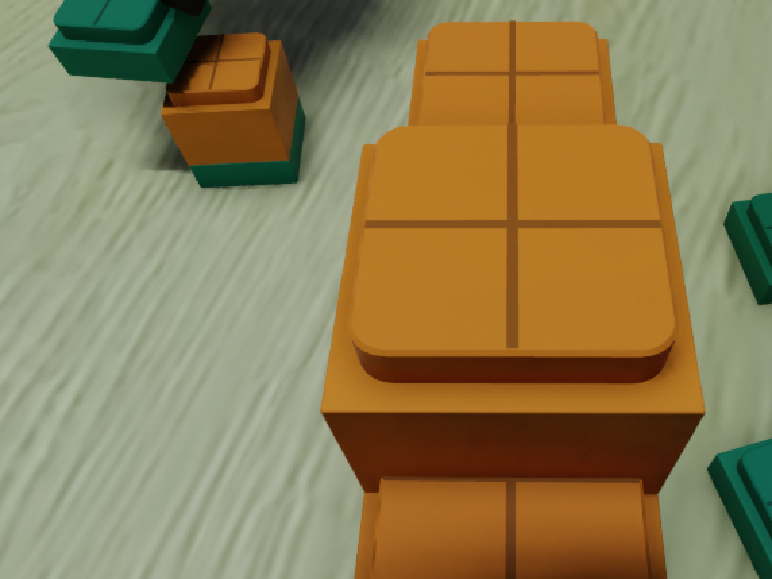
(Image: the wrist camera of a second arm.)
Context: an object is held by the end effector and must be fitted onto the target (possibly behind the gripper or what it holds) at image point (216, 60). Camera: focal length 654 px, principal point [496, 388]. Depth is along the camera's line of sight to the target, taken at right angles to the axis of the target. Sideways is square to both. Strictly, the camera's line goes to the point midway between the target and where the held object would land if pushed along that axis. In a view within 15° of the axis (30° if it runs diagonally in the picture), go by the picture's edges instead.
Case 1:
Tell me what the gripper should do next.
Swing the object's top 4 deg right and 3 deg away from the camera, pivoting on its lower end. Twist it 13 deg counterclockwise, as seen from its top. Shift the object 16.7 mm right and 11.1 mm towards the camera. Then push it straight on.
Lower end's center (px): [142, 40]
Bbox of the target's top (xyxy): [161, 30, 267, 92]
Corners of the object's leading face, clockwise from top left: [114, 1], [212, 7], [173, 83], [69, 75]
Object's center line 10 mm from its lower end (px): [122, 8]
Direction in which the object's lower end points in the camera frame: [0.05, 0.42, 0.91]
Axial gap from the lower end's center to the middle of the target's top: 5.1 mm
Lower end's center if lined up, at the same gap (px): [209, 44]
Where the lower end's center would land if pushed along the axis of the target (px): [151, 57]
